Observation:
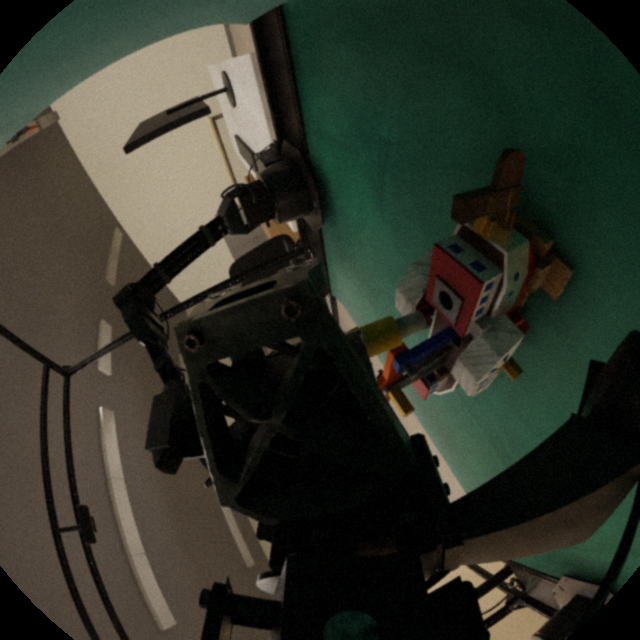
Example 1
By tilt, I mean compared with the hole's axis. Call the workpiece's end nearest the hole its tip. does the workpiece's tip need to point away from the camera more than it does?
yes

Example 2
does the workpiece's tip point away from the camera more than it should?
no

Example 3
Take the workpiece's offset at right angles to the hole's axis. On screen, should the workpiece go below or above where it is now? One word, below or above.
above

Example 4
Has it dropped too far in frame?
Yes

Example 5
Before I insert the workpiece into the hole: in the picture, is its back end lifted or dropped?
Lifted

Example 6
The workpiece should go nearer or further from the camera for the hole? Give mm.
Nearer, 12.2 mm.

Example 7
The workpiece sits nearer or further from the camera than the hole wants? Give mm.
Further, 12.2 mm.

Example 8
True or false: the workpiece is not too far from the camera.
False
